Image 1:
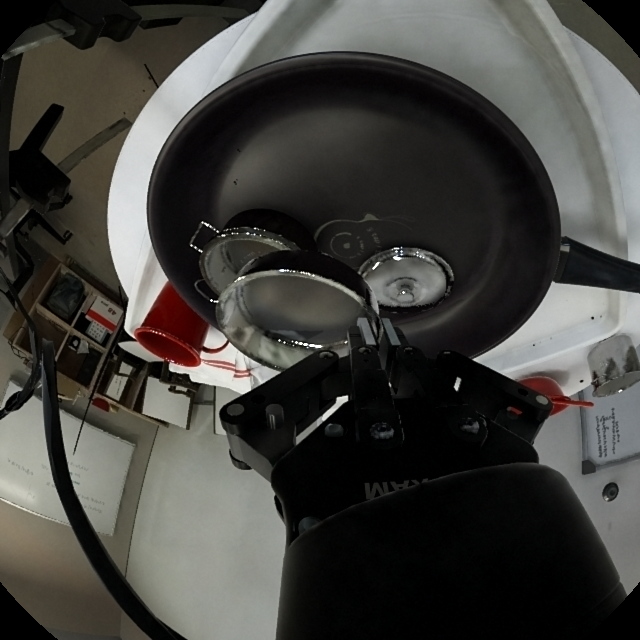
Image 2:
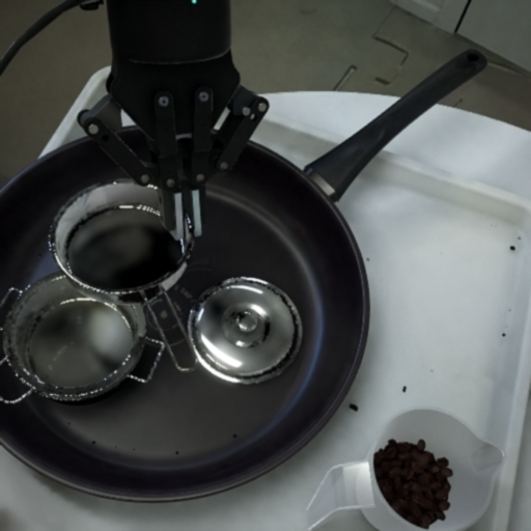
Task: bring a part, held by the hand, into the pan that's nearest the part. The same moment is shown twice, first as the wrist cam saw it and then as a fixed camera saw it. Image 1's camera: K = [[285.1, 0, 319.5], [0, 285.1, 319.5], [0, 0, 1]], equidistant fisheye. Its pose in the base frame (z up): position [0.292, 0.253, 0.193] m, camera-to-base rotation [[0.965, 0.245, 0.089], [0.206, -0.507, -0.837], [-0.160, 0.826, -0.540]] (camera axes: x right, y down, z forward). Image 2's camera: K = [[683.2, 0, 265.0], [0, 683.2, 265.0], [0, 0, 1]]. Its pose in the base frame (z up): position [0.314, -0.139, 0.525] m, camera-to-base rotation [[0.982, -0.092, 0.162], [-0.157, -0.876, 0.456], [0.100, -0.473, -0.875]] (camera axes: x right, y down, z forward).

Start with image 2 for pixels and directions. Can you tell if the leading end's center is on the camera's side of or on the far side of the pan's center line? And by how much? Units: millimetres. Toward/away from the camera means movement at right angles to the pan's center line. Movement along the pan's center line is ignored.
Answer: 14.3 mm to the far side

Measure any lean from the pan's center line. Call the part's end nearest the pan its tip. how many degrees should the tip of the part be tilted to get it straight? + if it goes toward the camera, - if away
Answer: -6°

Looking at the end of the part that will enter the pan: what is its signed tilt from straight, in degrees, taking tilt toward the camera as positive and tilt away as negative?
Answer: 6°
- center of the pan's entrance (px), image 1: [343, 291]
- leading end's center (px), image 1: [304, 304]
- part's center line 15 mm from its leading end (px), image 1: [300, 323]
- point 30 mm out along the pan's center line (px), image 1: [337, 325]
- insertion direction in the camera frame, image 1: [0.16, -0.83, 0.54]
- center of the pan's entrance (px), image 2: [164, 285]
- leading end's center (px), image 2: [125, 253]
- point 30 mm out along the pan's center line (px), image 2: [163, 266]
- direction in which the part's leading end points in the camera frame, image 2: [-0.08, 0.56, 0.82]
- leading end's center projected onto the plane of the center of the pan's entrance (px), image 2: [129, 272]
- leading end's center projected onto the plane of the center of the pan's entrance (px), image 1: [312, 270]

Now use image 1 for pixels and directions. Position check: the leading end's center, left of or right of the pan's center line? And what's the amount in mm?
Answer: 23.7 mm left

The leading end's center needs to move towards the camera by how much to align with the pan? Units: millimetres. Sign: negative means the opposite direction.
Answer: -16.5

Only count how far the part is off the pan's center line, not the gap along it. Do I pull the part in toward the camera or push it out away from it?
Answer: Push it out away from the camera, 16.5 mm.

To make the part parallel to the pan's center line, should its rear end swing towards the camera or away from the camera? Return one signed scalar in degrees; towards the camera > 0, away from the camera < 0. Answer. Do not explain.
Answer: -6

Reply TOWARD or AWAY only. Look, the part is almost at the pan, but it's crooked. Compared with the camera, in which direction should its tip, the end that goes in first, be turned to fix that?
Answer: TOWARD
